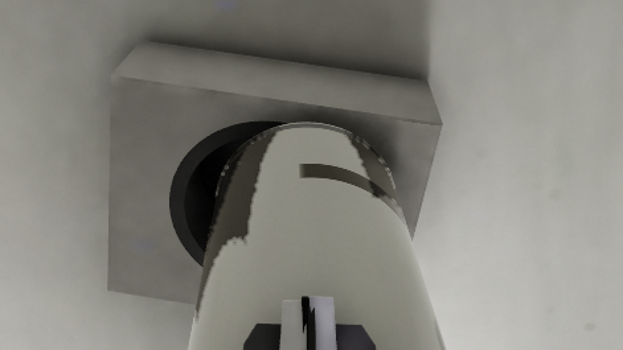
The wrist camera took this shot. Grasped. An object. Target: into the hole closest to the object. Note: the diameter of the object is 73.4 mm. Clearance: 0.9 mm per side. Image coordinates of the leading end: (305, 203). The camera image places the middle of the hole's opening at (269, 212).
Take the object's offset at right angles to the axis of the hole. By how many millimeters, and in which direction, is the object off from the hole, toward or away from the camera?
14.4 mm toward the camera
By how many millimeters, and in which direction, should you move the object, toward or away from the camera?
14.4 mm away from the camera
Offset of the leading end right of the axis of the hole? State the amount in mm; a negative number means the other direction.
14.6
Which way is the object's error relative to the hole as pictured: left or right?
Right
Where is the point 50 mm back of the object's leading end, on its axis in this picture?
(310, 283)
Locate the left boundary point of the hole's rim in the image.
(184, 201)
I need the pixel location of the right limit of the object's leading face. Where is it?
(394, 212)
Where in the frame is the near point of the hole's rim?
(277, 136)
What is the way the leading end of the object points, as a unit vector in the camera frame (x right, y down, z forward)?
[0.04, -0.38, 0.92]
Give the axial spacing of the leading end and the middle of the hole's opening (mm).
11.5 mm
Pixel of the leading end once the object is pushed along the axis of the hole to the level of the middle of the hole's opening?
(306, 189)
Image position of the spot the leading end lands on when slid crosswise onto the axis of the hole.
(266, 228)
